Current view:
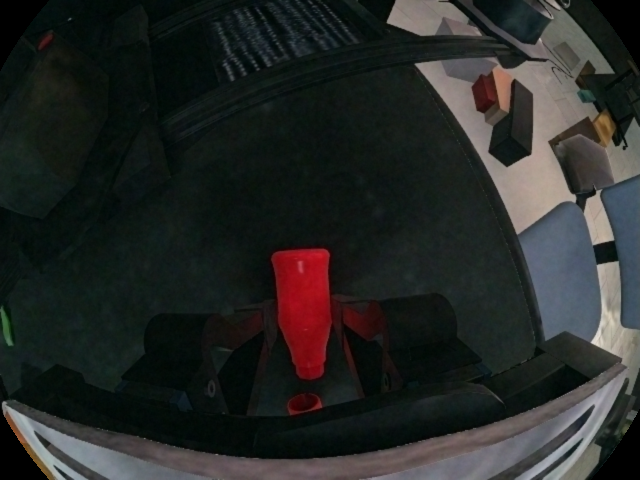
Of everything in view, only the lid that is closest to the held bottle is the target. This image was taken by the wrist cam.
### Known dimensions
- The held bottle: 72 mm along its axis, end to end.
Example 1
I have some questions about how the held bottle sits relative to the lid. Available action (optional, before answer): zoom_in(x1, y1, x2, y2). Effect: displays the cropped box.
zoom_in(240, 280, 400, 440)
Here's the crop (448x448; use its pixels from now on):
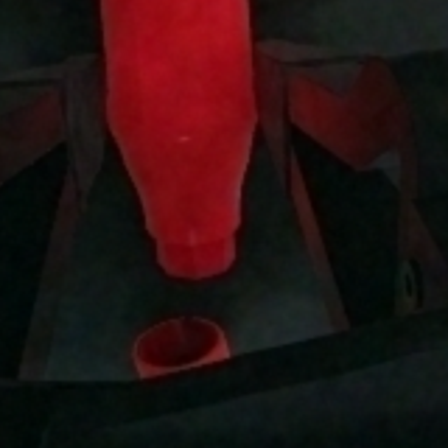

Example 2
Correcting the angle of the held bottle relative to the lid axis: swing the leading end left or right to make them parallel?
Right
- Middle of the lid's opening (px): (177, 342)
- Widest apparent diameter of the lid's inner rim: 79 px
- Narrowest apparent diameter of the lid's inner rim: 44 px
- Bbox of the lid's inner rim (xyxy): [139, 320, 216, 366]
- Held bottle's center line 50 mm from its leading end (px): (176, 30)
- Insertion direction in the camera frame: [0.21, 0.98, 0.01]
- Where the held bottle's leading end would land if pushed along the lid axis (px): (217, 334)
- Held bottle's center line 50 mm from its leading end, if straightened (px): (140, 35)
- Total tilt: 8 deg
